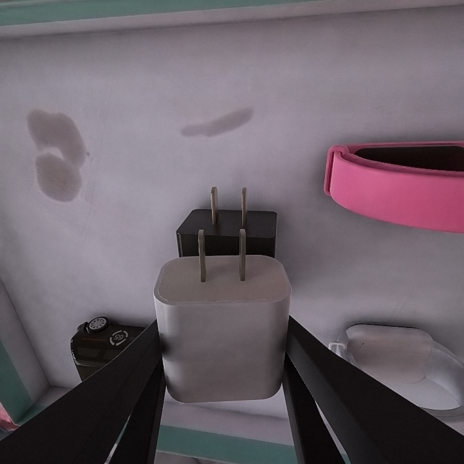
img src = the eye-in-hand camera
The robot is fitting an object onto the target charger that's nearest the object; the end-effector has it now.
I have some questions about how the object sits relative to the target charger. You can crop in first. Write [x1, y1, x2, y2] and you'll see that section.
[120, 210, 330, 420]
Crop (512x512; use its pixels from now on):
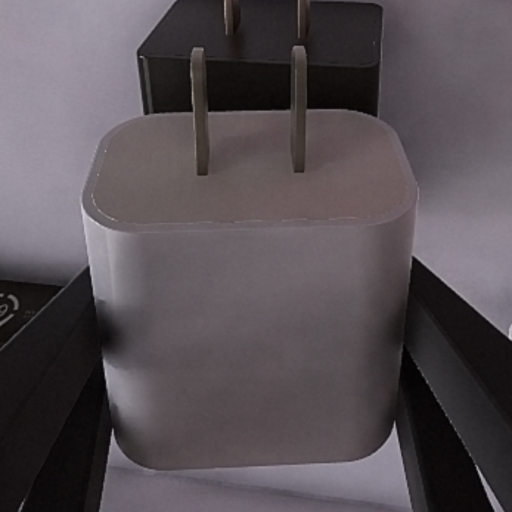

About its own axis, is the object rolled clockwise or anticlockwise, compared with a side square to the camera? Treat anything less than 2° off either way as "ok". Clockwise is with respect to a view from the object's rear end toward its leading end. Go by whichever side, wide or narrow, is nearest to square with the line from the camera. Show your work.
Across its leading end, its midline runs from [144, 224] to [355, 217]
Square to the camera, that would run from [144, 225] to [355, 216]
So it's rolled about 1° clockwise
=> ok

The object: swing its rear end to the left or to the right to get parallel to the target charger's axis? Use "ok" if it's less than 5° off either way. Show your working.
Leading end at [250, 220]
20 mm back along its center line: [253, 311]
If it were straight, that would be at [222, 312]
The difference has a component of 28.8 px to the right
At about 7.14 px/mm, that's 28.8 / 7.14 = 4.0 mm
Its rear end leans asin(4.0 / 20) = 12° that way, so its leading end points to the left
=> left
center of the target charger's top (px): [257, 193]
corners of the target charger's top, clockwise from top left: [135, 55], [376, 70], [363, 315], [162, 291]
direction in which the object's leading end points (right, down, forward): [-0.05, -0.42, 0.91]
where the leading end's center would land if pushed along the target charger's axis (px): [258, 192]
